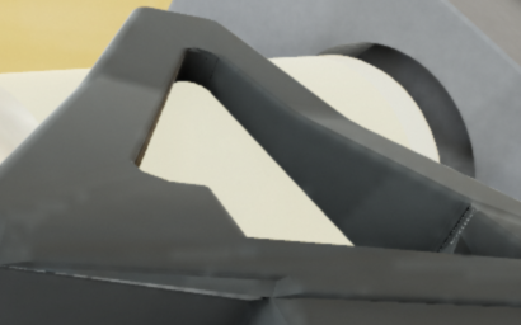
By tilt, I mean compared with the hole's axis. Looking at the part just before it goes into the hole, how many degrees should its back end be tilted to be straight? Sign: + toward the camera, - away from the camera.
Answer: +2.7°
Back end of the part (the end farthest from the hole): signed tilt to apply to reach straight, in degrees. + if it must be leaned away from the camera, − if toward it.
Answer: -2.7°
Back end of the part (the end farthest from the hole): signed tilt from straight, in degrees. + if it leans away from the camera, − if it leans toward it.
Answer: 2.7°
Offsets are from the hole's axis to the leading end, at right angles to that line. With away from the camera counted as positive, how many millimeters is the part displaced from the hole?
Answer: 2.8 mm
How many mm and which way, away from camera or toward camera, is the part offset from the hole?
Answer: 2.8 mm away from the camera.
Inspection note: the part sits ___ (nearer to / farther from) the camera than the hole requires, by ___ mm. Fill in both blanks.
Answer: Farther from, 2.8 mm
